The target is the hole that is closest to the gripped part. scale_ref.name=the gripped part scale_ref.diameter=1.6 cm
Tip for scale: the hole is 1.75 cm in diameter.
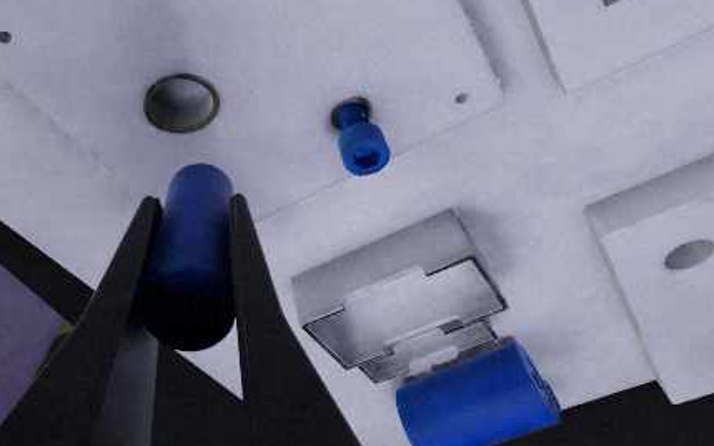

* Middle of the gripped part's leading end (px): (200, 194)
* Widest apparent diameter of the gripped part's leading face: 67 px
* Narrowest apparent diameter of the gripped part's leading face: 62 px
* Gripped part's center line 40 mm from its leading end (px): (190, 283)
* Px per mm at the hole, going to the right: 3.6
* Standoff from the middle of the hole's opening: 33.2 mm
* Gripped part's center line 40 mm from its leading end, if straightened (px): (211, 349)
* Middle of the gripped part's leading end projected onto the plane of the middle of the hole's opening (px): (195, 107)

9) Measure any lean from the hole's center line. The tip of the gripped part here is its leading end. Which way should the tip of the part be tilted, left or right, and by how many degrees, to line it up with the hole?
Left, 4 degrees

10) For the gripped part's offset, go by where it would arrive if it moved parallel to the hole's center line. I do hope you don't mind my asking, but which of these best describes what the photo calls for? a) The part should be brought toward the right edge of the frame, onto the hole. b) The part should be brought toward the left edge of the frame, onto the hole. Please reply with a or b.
b

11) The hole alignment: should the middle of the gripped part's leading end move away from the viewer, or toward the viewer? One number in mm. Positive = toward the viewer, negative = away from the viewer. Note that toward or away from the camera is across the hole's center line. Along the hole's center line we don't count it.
1.0

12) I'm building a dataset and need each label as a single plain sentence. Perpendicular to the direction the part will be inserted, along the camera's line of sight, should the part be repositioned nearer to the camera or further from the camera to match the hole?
It should be repositioned nearer to the camera.

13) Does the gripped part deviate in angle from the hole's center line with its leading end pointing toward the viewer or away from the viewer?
Away

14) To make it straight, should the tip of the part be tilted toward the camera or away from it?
The tip should be tilted 24° toward the camera.
